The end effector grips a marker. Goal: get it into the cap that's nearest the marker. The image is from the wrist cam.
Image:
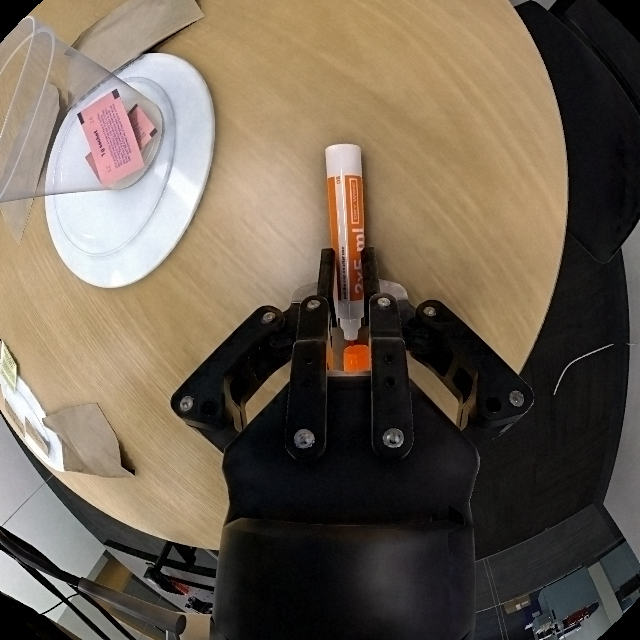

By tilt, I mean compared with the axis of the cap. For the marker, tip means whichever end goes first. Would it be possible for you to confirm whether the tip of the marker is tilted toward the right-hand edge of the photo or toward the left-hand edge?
It is tilted toward the left-hand edge.
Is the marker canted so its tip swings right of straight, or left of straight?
Left
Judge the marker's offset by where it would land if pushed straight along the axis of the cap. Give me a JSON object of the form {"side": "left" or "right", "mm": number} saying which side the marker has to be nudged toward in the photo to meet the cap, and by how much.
{"side": "right", "mm": 2.8}
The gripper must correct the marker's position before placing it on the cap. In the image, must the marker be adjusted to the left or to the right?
To the right
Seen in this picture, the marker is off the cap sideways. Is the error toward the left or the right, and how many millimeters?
Toward the left, 2.8 mm
